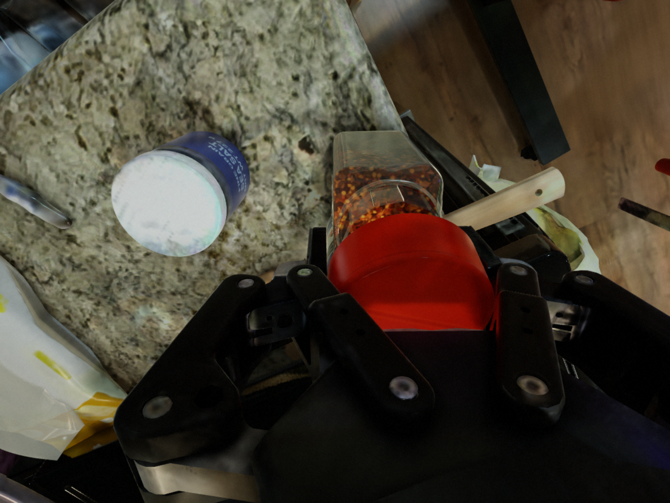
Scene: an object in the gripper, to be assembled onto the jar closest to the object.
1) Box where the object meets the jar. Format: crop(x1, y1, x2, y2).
crop(250, 120, 550, 420)
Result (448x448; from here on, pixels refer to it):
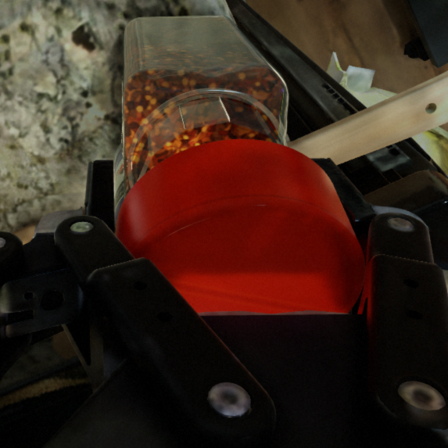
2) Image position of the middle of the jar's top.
[216, 195]
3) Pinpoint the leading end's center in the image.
[225, 229]
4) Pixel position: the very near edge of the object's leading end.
[197, 144]
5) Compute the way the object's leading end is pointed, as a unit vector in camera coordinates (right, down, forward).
[-0.01, -0.65, 0.76]
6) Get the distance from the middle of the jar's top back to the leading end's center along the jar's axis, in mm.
28.2
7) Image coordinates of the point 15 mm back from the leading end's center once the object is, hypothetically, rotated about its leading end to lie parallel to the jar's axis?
[235, 263]
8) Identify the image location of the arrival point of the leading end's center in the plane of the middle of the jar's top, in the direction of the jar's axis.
[210, 180]
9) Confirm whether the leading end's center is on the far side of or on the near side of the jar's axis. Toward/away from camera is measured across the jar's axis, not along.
near side
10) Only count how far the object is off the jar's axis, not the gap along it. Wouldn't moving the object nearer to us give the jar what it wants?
No
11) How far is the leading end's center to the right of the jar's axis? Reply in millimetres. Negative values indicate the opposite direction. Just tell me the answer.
-0.3
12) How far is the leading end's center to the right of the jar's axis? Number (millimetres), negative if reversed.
-0.3
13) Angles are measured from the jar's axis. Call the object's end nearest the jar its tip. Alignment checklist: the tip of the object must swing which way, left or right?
left
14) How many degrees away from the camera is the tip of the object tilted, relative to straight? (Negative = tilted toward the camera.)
-11°
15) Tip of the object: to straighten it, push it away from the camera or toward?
Away
